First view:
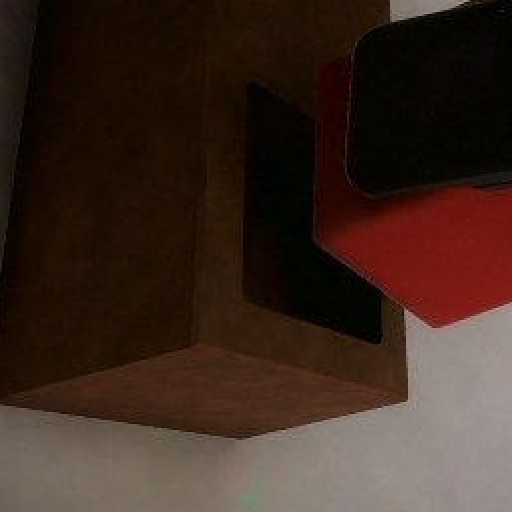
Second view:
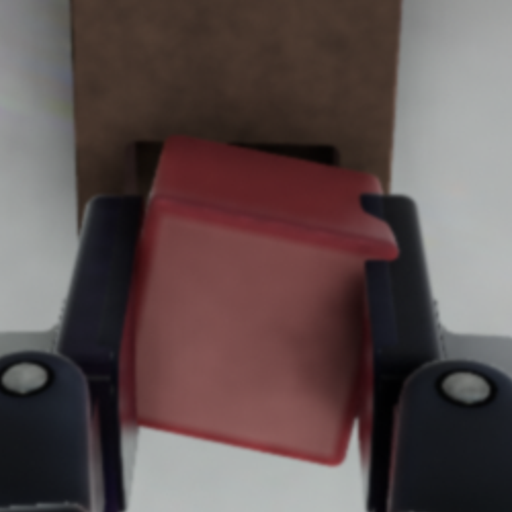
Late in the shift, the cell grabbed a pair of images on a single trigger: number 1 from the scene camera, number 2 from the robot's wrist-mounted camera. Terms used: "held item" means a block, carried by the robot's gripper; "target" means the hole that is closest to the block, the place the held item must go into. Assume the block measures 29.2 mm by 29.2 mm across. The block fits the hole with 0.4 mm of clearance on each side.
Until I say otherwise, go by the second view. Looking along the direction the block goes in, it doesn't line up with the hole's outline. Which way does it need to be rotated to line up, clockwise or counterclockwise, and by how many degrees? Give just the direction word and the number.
counterclockwise 11
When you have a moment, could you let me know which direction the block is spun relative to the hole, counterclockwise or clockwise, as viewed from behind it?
Clockwise
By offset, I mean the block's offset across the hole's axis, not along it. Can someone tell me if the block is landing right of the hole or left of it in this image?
It's landing right of it.
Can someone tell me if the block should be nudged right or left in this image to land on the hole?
It should be nudged left.
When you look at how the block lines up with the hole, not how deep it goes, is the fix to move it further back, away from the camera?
Yes
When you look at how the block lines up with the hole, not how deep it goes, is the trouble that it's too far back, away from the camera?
No
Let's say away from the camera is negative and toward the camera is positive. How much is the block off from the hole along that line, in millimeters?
+1.9 mm
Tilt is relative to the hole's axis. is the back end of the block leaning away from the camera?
no
